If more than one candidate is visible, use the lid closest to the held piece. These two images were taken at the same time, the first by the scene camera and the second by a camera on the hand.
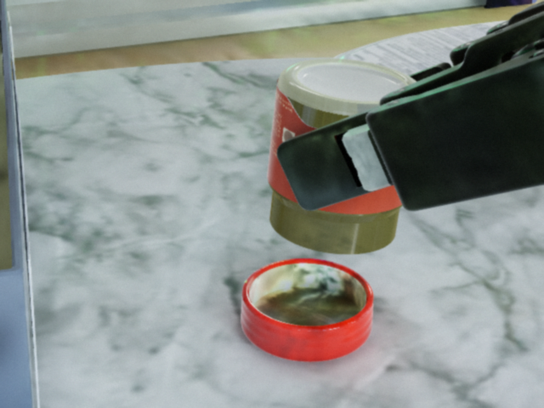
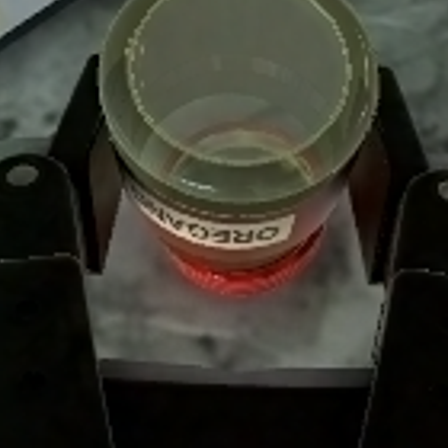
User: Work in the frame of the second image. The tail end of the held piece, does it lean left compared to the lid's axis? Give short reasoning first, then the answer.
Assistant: Leading end at (231, 178)
30 mm back along its center line: (235, 114)
If it were straight, that would be at (222, 106)
The difference has a component of 11.7 px right
At about 5.72 px/mm, that's 11.7 / 5.72 = 2.0 mm
Its tail end leans asin(2.0 / 30) = 4° that way, so its leading end points left
So: no
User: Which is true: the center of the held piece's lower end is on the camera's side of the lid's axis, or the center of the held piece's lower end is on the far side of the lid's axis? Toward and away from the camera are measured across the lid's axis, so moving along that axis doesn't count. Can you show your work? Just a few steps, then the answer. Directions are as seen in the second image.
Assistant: The second image: leading end at (231, 178), lid at (240, 196)
The first image: leading end at (332, 224), lid at (307, 291)
Let g be the gap along the axis, d the offset away from the second image's camera, and s the offset to the right in the second image
s ≈ -1.5 mm
In the second image it looks 4.0 mm out along the axis: 0.4 g + 0.92 d + 0.01 s = 4.0
In the first image it looks 21.5 mm out along the axis: 0.84 g + 0.16 d + 0.52 s = 21.5
Solving: g = 28.0 mm, d = -7.8 mm
So: camera's side
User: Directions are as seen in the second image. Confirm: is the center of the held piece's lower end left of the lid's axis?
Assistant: yes
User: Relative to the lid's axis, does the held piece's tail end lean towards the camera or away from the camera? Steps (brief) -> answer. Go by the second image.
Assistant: Leading end at (231, 178)
30 mm back along its center line: (235, 114)
If it were straight, that would be at (222, 106)
The difference has a component of 8.7 px towards the camera
At about 4.95 px/mm, that's 8.7 / 4.95 = 1.8 mm
Its tail end leans asin(1.8 / 30) = 3° that way, so its leading end points away from the camera
So: towards
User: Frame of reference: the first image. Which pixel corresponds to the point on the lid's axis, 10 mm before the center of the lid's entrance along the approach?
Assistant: (309, 265)
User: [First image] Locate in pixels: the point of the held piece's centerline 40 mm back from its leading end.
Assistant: (349, 106)
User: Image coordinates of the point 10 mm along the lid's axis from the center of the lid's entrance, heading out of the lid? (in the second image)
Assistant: (238, 179)
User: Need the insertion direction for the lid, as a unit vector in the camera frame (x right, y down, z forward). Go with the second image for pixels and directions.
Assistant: [0.04, 0.47, 0.88]
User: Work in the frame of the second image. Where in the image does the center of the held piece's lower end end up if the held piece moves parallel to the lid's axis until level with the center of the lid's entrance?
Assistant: (237, 225)
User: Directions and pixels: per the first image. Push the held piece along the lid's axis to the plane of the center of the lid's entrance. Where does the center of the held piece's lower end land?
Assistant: (328, 298)
